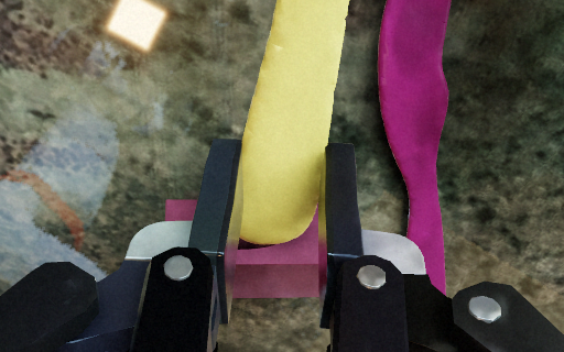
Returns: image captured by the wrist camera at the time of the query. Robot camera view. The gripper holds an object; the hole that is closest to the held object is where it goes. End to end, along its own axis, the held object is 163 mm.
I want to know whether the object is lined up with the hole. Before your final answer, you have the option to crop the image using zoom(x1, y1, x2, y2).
zoom(100, 60, 360, 320)
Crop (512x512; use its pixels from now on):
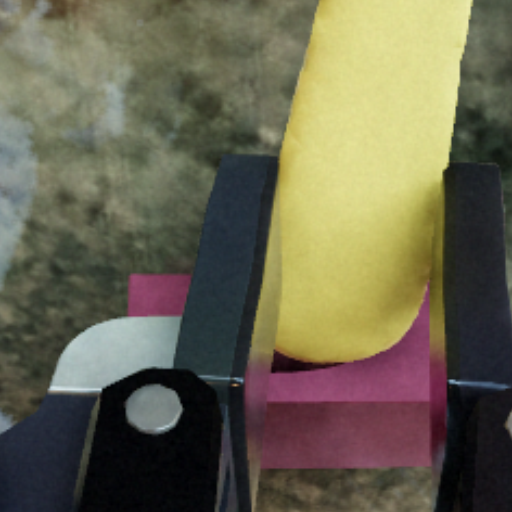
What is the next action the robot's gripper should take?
Swing the object's rear end 13° towards the camera, pivoting on its leading end. Move the object 9 mm left. Then slide it straight in.
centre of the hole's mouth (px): [266, 352]
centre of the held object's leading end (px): [328, 357]
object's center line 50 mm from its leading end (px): [362, 106]
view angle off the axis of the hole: 20°
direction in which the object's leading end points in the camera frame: [-0.09, 0.63, 0.77]
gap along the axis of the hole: 2 mm
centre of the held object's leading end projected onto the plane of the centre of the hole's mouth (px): [327, 361]
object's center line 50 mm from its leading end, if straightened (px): [364, 193]
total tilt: 13°
